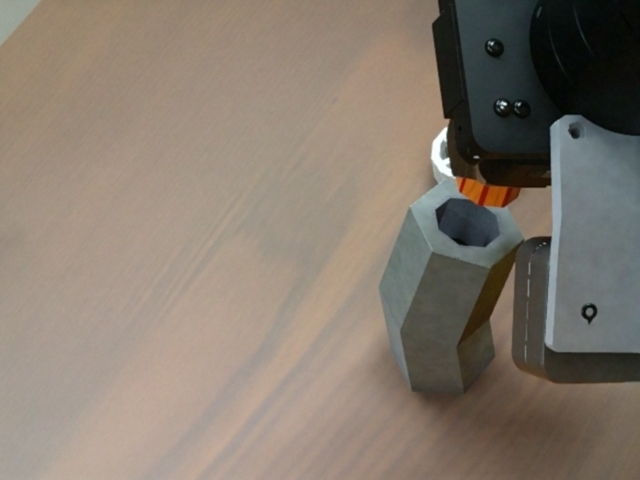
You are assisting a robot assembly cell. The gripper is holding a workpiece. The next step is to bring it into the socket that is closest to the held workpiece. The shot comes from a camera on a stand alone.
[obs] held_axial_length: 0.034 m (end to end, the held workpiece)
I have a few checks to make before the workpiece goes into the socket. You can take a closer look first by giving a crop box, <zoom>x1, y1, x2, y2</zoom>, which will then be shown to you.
<zoom>420, 150, 560, 290</zoom>
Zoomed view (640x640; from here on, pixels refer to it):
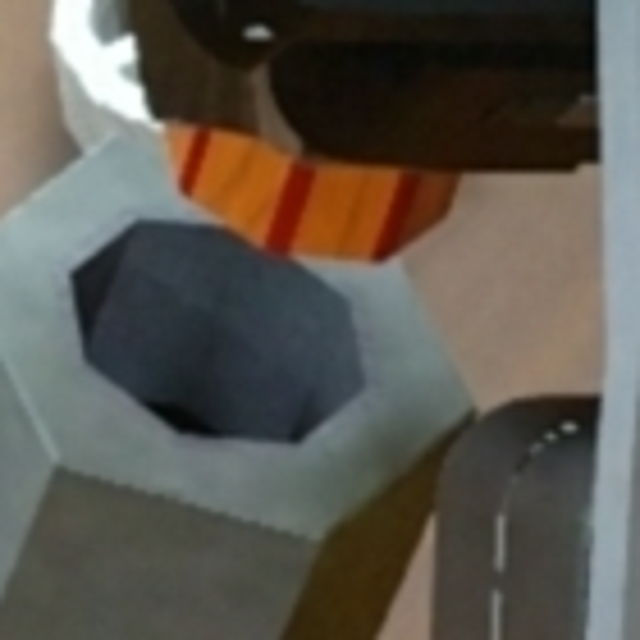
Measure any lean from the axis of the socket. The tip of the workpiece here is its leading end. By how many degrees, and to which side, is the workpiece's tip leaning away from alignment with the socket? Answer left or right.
3 degrees, right
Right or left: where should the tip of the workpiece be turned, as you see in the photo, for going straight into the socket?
left
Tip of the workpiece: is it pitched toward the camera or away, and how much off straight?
Toward, 6°
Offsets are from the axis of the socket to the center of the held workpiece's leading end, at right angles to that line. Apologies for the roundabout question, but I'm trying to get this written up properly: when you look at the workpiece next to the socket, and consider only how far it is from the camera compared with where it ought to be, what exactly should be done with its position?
Move it farther from the camera
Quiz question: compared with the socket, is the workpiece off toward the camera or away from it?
Toward it
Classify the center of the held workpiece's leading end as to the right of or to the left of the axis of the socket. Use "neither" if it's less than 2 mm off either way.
neither
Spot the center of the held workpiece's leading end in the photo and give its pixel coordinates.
(302, 171)
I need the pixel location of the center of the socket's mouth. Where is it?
(217, 330)
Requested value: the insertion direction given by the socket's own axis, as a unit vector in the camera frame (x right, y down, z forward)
[-0.24, 0.67, 0.71]
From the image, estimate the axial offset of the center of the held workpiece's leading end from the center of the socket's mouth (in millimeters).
19.9
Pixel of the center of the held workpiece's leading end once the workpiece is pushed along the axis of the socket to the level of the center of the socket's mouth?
(227, 349)
